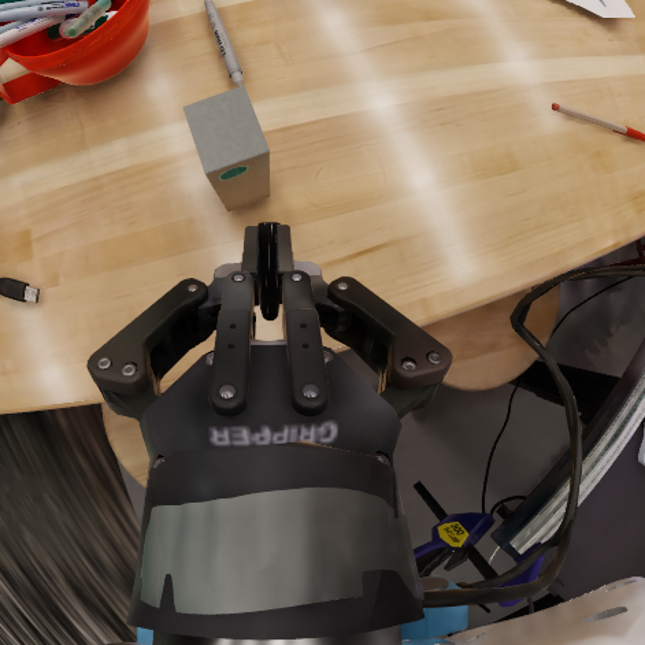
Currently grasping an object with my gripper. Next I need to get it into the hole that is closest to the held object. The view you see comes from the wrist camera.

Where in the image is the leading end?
[268, 223]

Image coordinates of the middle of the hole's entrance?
[233, 173]

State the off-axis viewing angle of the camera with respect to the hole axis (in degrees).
74

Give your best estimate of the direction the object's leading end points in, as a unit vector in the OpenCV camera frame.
[-0.02, -0.99, 0.10]

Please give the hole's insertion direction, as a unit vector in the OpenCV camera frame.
[-0.35, -0.93, 0.12]

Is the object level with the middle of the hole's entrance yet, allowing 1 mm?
no

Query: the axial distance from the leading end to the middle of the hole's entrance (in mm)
31.5

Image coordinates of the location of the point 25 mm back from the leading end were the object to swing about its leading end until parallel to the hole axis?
[285, 268]

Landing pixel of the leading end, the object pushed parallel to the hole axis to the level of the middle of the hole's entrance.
[248, 168]

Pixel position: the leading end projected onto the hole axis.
[253, 228]

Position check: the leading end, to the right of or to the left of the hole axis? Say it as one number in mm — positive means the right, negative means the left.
8.3

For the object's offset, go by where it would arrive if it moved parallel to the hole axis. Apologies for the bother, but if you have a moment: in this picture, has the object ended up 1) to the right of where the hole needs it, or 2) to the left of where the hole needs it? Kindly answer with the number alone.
1

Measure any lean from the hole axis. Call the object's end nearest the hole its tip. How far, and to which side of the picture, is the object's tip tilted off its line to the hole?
20° to the right

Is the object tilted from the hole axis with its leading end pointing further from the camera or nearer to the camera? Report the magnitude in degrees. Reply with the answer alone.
2° nearer

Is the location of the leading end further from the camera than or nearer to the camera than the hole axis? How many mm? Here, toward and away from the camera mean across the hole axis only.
Can't tell exactly from this view: probably between 4.0 mm nearer and 8.0 mm further. I'd look again from closer, or from another side.

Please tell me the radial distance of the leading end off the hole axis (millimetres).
8.4
